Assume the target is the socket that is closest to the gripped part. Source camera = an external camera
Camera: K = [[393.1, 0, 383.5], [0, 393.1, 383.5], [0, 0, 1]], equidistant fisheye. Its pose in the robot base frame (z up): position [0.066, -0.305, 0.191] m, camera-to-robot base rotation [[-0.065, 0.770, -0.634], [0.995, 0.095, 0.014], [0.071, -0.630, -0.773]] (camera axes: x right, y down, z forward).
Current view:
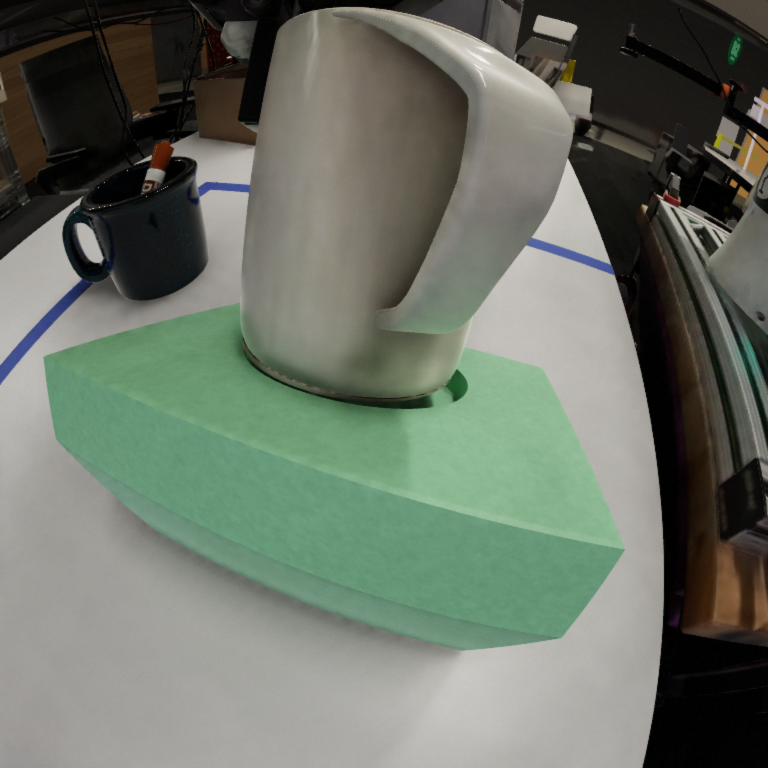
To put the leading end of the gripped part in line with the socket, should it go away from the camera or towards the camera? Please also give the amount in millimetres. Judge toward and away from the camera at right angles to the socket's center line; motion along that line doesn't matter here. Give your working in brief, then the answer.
Leading end at [349, 347], socket at [358, 358]
Gap along the axis ≈ 4.6 mm
Pushed straight in, it lands at [347, 359]
Its miss has a component of 2.1 px towards the camera
Scale that way ≈ 0.82 px/mm
Offset = 2.1 / 0.82 = 2.6 mm
Answer: away, 2.6 mm
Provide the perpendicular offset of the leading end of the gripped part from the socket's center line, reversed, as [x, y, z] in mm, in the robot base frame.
[-2.2, 3.6, -1.7]
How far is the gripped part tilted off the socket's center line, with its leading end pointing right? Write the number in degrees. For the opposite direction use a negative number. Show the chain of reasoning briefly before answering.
Leading end at [349, 347]
50 mm back along its center line: [374, 207]
If it were straight, that would be at [375, 207]
The difference has a component of 0.7 px left
At about 3.03 px/mm, that's 0.7 / 3.03 = 0.2 mm
Its back end leans asin(0.2 / 50) = 0° that way
Answer: 0
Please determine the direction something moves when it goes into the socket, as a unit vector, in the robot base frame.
[0.50, -0.09, -0.86]
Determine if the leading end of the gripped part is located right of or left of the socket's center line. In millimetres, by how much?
left, 3.8 mm
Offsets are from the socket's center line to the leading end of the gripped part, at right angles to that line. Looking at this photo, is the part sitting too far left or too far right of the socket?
It's sitting too far left.
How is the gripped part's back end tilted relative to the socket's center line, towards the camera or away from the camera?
towards
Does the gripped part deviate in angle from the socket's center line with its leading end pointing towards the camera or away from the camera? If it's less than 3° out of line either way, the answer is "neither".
away
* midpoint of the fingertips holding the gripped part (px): [270, 127]
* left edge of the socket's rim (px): [249, 340]
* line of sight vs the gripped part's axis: 68°
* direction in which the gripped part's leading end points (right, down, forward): [-0.18, 0.87, 0.45]
